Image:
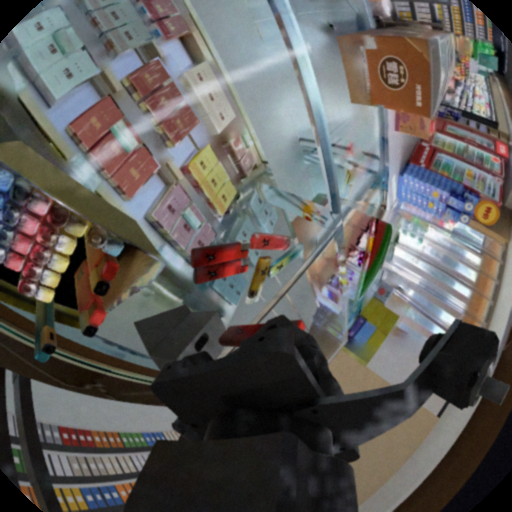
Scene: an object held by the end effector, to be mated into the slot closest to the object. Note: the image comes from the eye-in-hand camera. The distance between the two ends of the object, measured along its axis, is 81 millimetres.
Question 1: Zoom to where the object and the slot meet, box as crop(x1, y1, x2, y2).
crop(160, 300, 260, 400)
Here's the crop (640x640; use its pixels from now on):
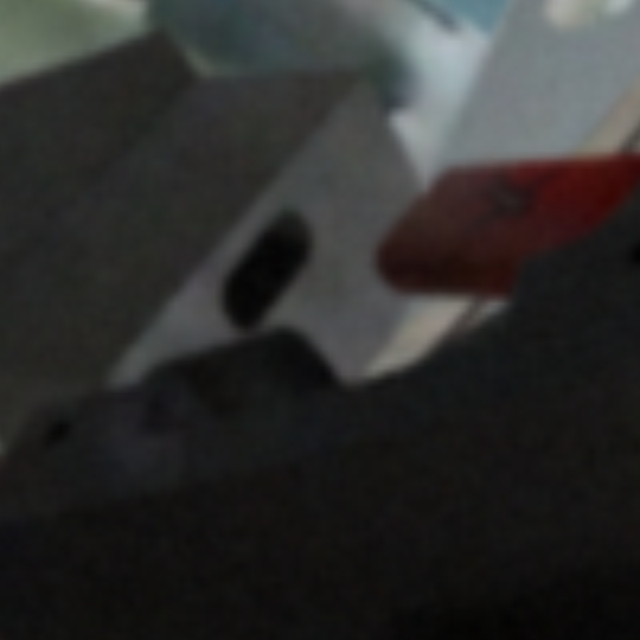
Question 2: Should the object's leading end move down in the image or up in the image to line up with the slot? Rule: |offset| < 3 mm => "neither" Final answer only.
down
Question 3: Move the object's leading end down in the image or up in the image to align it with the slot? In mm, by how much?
down, 7 mm
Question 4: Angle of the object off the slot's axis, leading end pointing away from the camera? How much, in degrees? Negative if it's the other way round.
14
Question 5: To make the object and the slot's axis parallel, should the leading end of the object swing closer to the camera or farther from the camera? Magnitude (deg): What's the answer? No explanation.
closer, 14°
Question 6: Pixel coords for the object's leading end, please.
[424, 229]
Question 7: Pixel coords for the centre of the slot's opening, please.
[267, 269]
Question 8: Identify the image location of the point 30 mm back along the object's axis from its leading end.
[569, 227]
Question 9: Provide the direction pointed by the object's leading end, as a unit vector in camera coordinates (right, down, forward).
[-0.73, 0.25, 0.64]
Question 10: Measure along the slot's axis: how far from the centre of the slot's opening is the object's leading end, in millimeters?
31 mm
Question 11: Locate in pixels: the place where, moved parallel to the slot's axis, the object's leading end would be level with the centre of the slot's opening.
[268, 224]
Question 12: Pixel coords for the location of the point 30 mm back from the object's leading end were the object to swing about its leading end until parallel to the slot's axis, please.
[602, 229]
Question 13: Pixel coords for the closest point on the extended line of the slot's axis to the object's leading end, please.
[424, 277]
